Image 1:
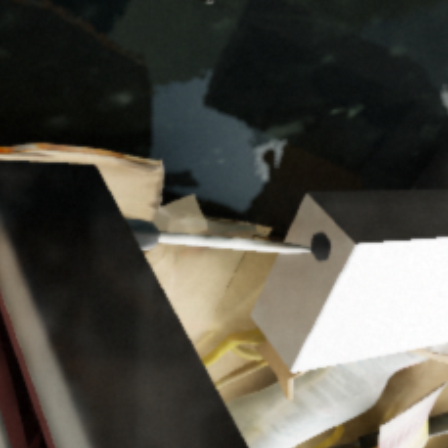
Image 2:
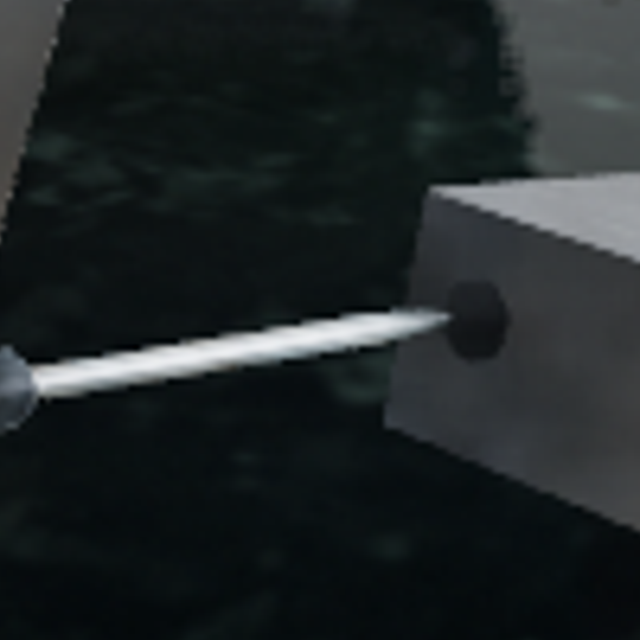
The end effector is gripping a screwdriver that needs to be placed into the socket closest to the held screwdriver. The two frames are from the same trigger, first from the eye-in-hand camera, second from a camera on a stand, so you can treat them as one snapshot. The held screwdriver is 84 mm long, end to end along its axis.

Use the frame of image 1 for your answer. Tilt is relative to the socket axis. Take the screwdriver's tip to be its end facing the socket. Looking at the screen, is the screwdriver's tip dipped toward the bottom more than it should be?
Yes
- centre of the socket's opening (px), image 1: (320, 246)
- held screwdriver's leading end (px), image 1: (309, 249)
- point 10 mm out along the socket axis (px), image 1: (278, 249)
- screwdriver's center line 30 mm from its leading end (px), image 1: (165, 237)
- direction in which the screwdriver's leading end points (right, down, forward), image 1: [0.82, 0.12, 0.56]
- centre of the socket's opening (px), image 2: (475, 320)
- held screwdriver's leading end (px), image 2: (445, 317)
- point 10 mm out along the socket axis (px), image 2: (366, 332)
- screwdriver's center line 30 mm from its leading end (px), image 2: (49, 382)
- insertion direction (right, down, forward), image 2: [0.78, -0.18, 0.60]
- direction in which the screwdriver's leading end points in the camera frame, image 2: [0.84, -0.22, 0.50]
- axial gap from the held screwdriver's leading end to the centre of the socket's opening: 3.1 mm
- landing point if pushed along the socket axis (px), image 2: (478, 313)
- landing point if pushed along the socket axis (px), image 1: (321, 248)
